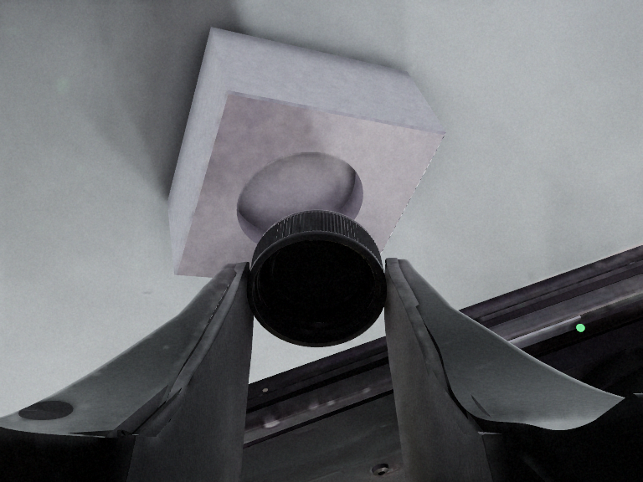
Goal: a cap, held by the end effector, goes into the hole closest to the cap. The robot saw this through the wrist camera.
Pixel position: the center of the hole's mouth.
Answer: (301, 205)

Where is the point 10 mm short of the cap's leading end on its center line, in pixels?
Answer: (316, 287)

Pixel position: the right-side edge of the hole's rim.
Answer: (362, 185)

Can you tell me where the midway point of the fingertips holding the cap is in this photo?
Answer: (316, 259)

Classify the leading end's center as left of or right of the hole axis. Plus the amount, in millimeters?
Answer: left, 0.5 mm

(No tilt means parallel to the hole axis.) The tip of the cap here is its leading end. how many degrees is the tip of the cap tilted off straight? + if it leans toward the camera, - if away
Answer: -15°

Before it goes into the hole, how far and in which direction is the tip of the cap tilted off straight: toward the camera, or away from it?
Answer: 15° away from the camera

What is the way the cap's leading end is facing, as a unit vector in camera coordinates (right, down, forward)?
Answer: [-0.01, -0.52, 0.85]

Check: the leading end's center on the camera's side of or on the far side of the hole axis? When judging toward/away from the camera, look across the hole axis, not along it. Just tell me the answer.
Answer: far side

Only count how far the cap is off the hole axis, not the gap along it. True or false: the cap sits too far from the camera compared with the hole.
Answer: True

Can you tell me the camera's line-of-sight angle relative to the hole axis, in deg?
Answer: 42°

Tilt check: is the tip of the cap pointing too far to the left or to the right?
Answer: right

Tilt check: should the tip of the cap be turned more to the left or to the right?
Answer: left

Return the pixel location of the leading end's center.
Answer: (316, 262)
